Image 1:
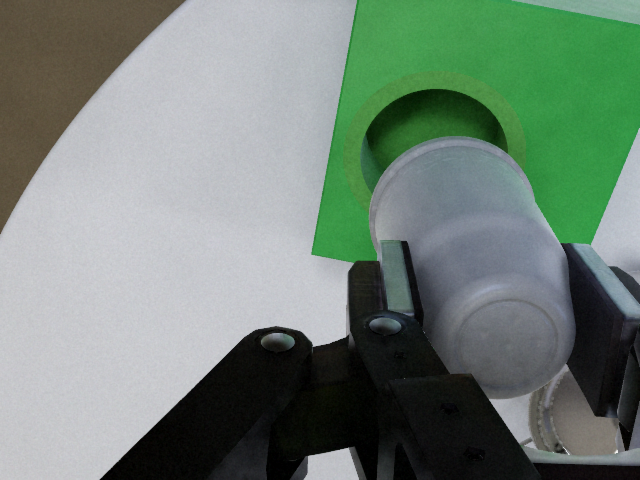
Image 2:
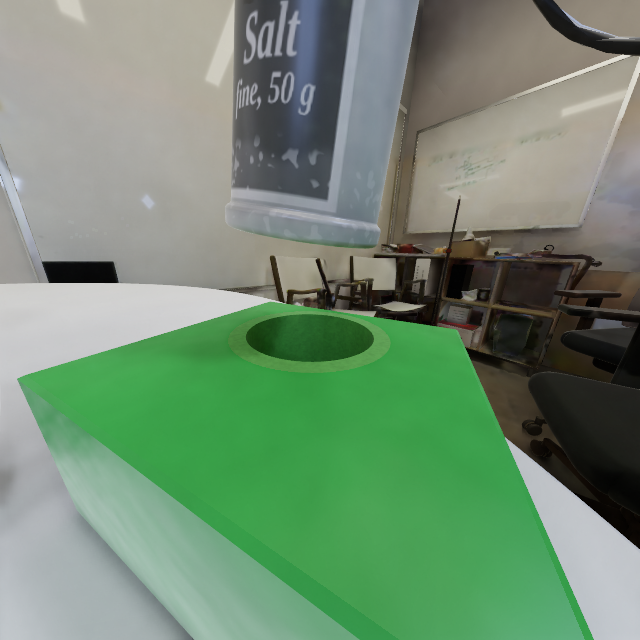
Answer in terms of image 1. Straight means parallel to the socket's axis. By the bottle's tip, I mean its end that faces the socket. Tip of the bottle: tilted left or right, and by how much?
Left by 6°

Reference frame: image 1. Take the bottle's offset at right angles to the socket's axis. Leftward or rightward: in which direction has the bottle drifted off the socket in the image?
Rightward

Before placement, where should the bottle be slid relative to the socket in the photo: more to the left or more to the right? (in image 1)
It should be slid more to the left.

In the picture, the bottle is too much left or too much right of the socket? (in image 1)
Too much right

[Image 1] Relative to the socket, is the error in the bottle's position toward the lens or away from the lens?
Away from the lens

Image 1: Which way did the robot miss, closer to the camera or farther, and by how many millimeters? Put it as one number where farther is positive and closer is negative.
+2.1 mm

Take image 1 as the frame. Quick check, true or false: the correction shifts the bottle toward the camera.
True

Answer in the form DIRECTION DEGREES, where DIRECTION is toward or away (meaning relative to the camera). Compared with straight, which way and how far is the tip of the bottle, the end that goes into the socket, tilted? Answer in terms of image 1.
away 7

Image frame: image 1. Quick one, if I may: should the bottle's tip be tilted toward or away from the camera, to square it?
Toward

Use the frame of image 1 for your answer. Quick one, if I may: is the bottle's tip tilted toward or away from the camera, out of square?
Away
